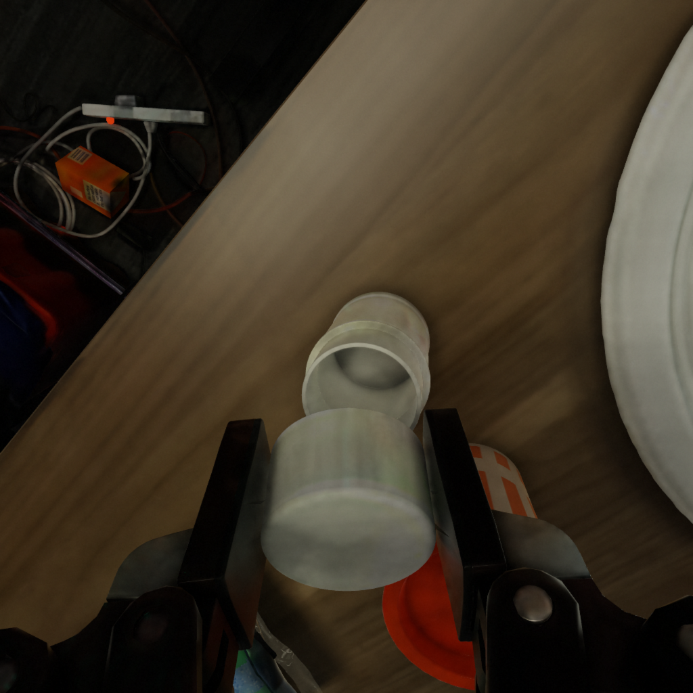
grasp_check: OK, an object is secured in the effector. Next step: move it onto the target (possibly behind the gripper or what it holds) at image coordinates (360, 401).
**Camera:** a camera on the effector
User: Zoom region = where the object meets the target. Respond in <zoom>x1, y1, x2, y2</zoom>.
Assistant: <zoom>220, 310, 530, 620</zoom>
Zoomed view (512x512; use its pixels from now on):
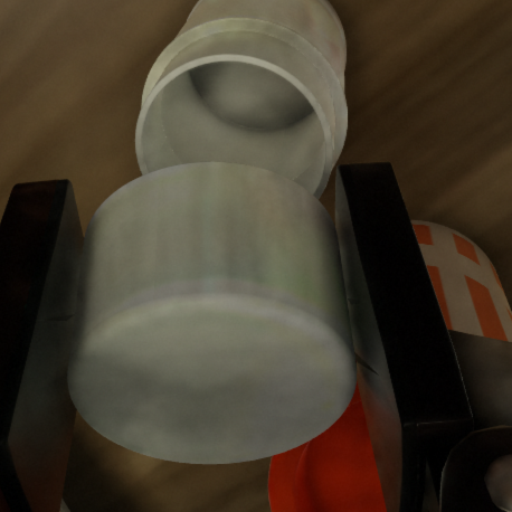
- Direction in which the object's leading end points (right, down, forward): [-0.01, -0.61, 0.79]
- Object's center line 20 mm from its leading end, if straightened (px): (183, 353)
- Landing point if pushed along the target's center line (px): (229, 183)
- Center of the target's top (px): (232, 150)
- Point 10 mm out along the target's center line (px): (223, 181)
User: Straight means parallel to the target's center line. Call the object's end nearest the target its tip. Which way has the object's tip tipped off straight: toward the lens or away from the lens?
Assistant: Toward the lens, by 16°.
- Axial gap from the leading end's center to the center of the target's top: 19.0 mm
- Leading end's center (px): (210, 252)
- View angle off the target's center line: 26 deg
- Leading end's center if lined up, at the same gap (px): (213, 214)
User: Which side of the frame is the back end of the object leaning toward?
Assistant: Right
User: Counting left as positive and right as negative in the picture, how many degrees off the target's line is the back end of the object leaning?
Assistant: -13°
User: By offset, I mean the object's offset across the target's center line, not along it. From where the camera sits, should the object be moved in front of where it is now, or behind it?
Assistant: in front
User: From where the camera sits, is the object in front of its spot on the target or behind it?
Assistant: behind
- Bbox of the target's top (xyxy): [134, 54, 333, 239]
